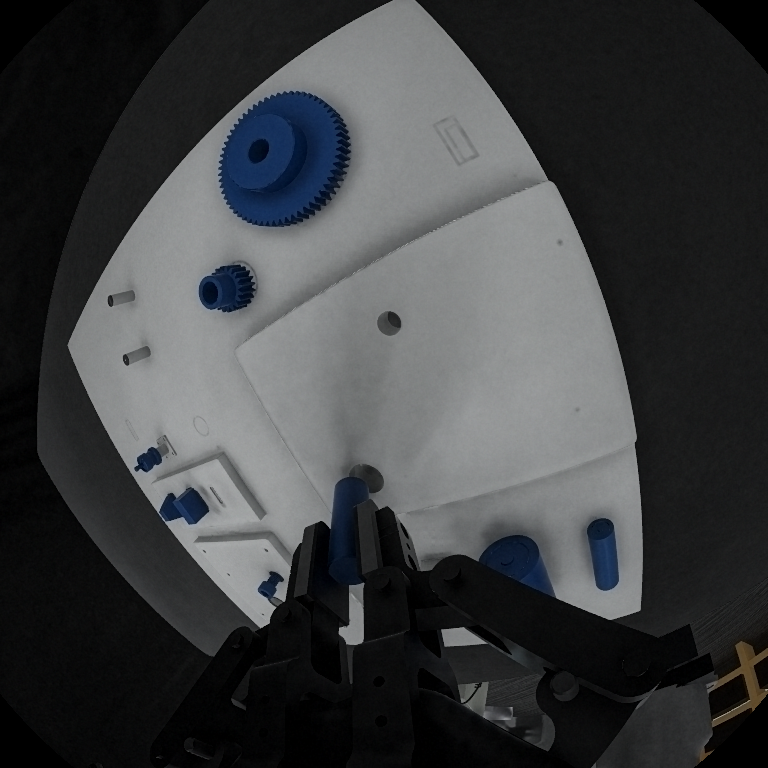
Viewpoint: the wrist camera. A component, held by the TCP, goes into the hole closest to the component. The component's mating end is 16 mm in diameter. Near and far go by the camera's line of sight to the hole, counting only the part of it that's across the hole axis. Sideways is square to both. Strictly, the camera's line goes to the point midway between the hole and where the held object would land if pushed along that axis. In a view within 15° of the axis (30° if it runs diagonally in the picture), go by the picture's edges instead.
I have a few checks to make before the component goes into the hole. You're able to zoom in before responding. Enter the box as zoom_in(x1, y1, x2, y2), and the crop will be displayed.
zoom_in(230, 430, 430, 630)
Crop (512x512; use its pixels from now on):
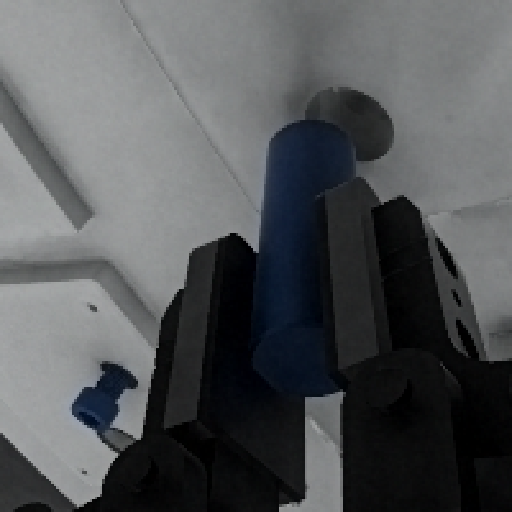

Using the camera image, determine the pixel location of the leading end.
[311, 154]

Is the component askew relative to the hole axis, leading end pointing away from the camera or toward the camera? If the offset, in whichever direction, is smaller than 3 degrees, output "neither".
away

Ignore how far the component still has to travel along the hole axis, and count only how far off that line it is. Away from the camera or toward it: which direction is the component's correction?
Toward the camera.

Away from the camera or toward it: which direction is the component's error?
Away from the camera.

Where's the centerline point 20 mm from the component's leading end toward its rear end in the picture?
[310, 225]

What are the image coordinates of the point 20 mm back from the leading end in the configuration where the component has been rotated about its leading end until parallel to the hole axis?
[267, 227]

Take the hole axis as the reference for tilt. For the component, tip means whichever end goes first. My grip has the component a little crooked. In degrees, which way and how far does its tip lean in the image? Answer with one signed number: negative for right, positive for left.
17°

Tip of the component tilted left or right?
Left

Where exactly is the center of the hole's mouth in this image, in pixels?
[348, 126]

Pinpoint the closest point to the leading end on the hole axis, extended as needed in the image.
[338, 145]

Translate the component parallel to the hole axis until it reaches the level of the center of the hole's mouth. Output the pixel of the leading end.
[322, 135]

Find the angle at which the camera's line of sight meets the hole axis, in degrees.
42

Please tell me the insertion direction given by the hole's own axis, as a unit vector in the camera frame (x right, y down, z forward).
[0.28, -0.36, 0.89]

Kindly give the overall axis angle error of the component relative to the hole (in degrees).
21
